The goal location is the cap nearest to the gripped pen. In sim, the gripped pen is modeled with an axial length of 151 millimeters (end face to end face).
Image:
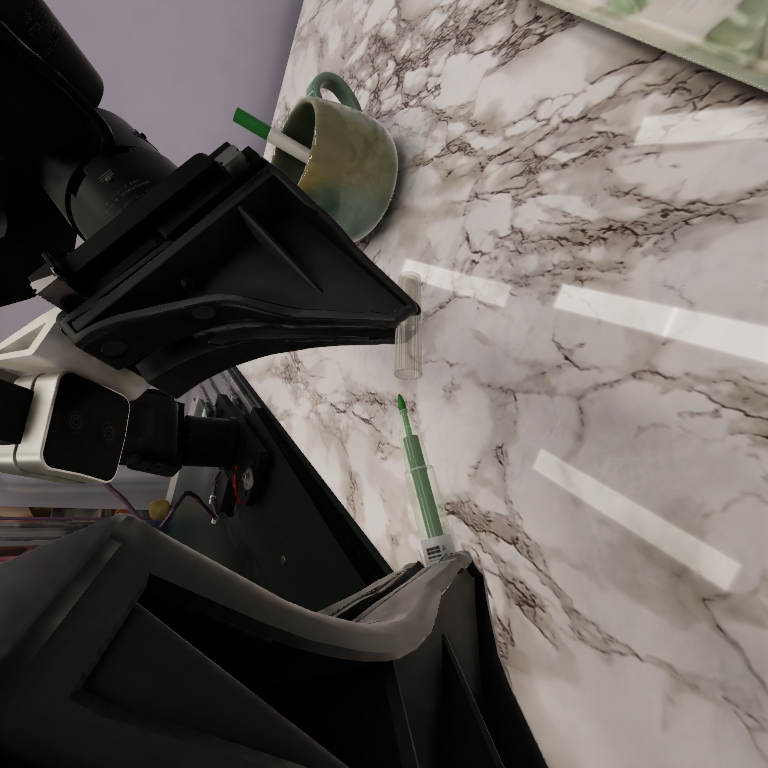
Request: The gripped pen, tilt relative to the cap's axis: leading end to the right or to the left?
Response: Left
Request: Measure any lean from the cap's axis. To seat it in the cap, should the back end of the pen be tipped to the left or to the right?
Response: left
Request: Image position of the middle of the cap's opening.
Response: (408, 374)
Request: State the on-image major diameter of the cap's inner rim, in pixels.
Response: 24
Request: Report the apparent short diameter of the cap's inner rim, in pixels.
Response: 9
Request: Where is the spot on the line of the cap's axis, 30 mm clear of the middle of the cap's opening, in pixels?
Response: (407, 458)
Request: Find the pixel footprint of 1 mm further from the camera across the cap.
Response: 1.1
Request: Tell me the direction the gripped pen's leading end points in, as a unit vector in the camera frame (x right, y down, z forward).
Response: [-0.22, -0.89, 0.39]
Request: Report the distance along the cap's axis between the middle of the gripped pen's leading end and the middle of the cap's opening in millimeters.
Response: 8 mm
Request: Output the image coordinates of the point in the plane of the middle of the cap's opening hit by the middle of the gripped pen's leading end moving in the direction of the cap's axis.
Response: (399, 372)
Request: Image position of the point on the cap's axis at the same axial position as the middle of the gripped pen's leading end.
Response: (408, 395)
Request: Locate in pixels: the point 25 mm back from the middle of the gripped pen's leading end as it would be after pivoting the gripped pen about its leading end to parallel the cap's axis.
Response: (398, 466)
